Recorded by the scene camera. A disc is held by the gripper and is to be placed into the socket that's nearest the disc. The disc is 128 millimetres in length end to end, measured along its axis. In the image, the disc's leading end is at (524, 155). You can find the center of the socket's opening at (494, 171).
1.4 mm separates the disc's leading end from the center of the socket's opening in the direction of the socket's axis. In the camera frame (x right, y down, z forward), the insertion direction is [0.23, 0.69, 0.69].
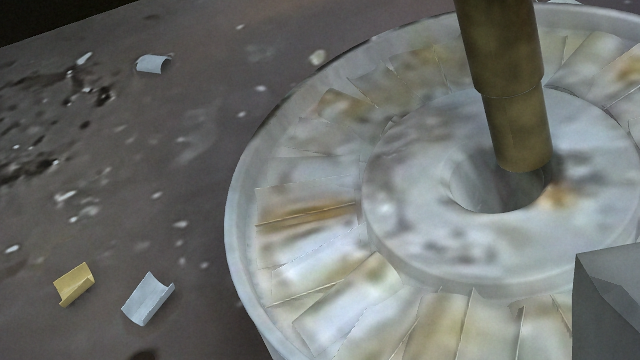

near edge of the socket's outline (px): (497, 212)
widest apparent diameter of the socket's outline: 110 px
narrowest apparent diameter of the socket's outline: 77 px
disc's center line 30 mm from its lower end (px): (502, 45)
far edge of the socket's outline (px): (492, 134)
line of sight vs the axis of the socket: 44 degrees
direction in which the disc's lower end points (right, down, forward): [0.31, 0.76, 0.57]
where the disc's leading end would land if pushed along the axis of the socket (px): (524, 159)
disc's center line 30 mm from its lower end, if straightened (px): (518, 52)
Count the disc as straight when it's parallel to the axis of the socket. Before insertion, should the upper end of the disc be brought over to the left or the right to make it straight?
right
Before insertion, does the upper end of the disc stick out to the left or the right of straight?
left
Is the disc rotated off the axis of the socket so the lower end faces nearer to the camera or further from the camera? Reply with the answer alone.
nearer
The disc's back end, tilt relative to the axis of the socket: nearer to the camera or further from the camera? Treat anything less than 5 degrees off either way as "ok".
further
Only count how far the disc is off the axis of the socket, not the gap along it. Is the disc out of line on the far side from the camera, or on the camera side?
On the far side from the camera, 3.3 mm.
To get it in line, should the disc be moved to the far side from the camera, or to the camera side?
To the camera side, 3.3 mm.
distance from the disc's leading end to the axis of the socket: 7.8 mm
